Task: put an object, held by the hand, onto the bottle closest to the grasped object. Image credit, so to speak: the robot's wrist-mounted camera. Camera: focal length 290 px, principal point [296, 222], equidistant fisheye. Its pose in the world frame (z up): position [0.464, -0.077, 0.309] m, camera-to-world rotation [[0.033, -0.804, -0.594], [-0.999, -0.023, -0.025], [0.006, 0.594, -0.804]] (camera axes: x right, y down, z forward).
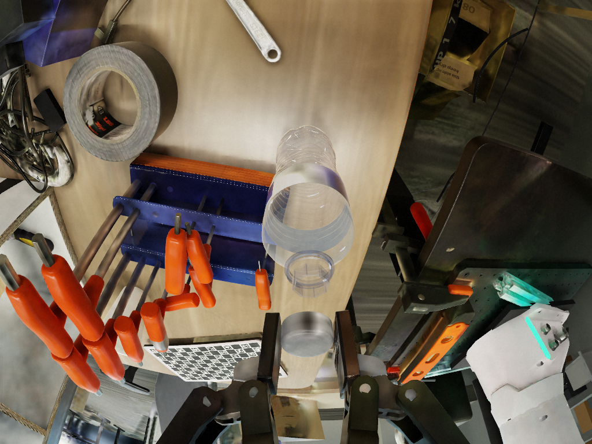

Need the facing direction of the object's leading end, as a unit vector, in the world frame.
[-0.02, -0.01, -1.00]
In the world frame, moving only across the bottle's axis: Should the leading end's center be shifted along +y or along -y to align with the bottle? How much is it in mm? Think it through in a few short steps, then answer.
Move right ≈ 3.0 mm, along [0.09, -1.00, 0.00]
Move to the far side ≈ -2.0 mm, along [-1.00, -0.09, 0.00]
y: 3.0 × -1.0 + -2.0 × -0.09 = -2.8 mm
Answer: -y, 2.8 mm
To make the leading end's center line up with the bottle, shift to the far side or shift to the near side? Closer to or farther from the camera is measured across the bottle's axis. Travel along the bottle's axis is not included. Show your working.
Leading end at [307, 326], bottle at [310, 286]
Gap along the axis ≈ 25.9 mm
Pushed straight on, it lands at [305, 289]
Its miss has a component of 2.3 px to the far side
Scale that way ≈ 1.13 px/mm
Offset = 2.3 / 1.13 = 2.0 mm
Answer: near side
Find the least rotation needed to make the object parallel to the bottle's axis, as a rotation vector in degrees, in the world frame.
[1, -1, 0]
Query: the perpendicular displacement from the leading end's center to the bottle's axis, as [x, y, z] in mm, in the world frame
[2.3, -2.8, 0.0]
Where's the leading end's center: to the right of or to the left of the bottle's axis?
left
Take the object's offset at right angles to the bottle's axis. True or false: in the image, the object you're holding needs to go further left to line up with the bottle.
False
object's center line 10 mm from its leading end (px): [307, 343]
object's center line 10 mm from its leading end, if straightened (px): [307, 343]
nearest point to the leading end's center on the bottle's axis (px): [312, 324]
